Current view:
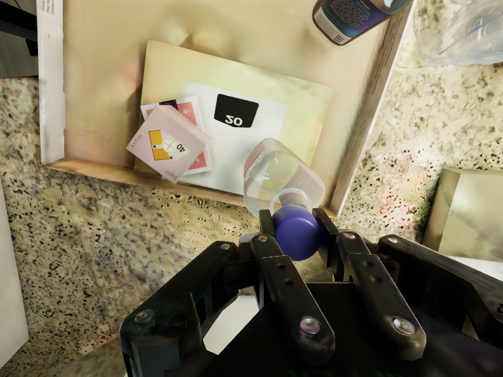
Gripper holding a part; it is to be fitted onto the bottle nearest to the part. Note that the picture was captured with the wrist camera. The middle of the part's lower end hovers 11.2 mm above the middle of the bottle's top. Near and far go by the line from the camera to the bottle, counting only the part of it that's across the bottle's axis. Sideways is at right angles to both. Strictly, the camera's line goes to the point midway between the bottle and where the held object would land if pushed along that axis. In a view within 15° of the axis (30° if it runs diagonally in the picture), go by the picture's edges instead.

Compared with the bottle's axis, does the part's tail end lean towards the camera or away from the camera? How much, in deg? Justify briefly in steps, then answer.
If it were straight, the part would be seen about 28° from end-on
It's seen about 26° from end-on
Its tail end leans 28 - 26 = 2° towards the camera, so its leading end points away from the camera
Answer: 2° towards

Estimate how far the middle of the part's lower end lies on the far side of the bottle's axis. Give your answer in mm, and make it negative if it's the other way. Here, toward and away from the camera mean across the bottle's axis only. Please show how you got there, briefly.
Leading end at (291, 225), bottle at (295, 218)
Gap along the axis ≈ 11.2 mm
Pushed straight on, it lands at (288, 218)
Its miss has a component of 2.9 px towards the camera
Scale that way ≈ 1.3 px/mm
Offset = 2.9 / 1.3 = 2.2 mm
Answer: -2.2

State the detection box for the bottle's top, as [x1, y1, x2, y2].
[279, 203, 311, 233]

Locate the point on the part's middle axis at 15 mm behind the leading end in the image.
(295, 235)

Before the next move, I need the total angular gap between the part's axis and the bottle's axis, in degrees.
2
